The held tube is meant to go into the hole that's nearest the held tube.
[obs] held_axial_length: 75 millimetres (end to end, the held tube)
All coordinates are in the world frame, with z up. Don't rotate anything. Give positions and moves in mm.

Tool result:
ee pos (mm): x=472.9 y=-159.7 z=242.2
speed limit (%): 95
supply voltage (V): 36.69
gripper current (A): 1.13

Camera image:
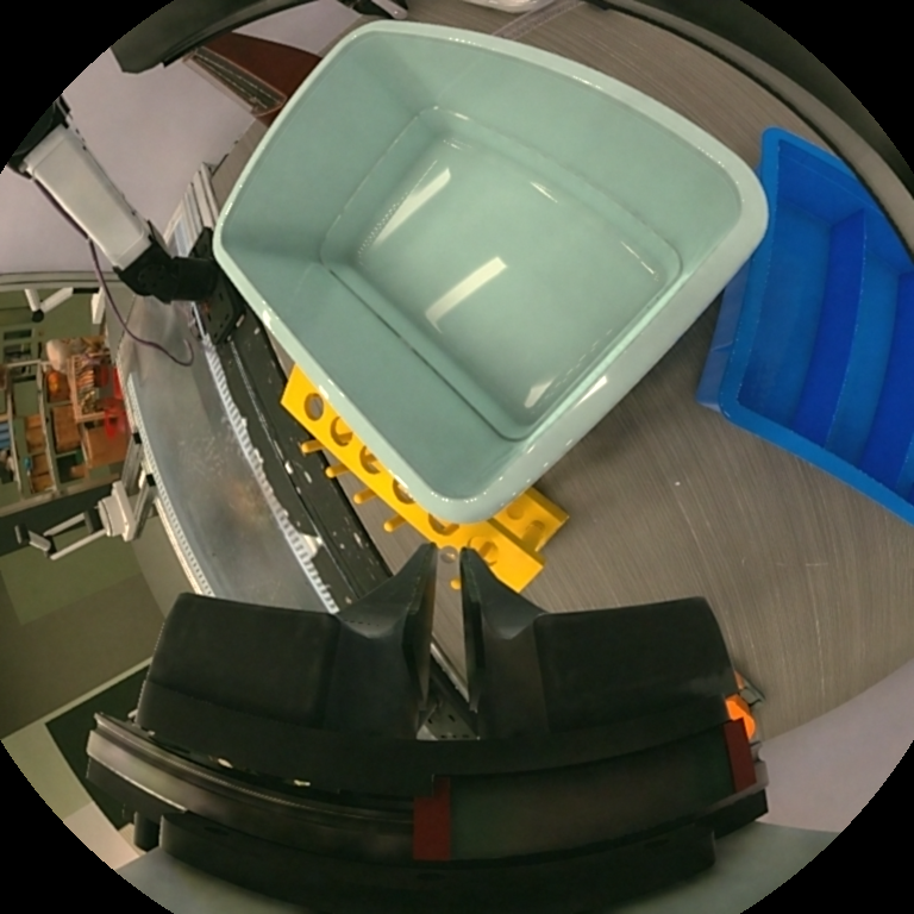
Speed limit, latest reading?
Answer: 95%

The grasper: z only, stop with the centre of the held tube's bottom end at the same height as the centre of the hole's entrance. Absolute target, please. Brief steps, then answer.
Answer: Now at x=472.9 y=-159.7 z=242.2
Move by x=0.0 y=0.0 z=-18.6
x: 472.9 + 0.0 = 472.9
y: -159.7 + 0.0 = -159.7
z: 242.2 - 18.6 = 223.6
So: x=472.9 y=-159.7 z=223.6

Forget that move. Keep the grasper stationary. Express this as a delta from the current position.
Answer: x=0.0 y=0.0 z=0.0
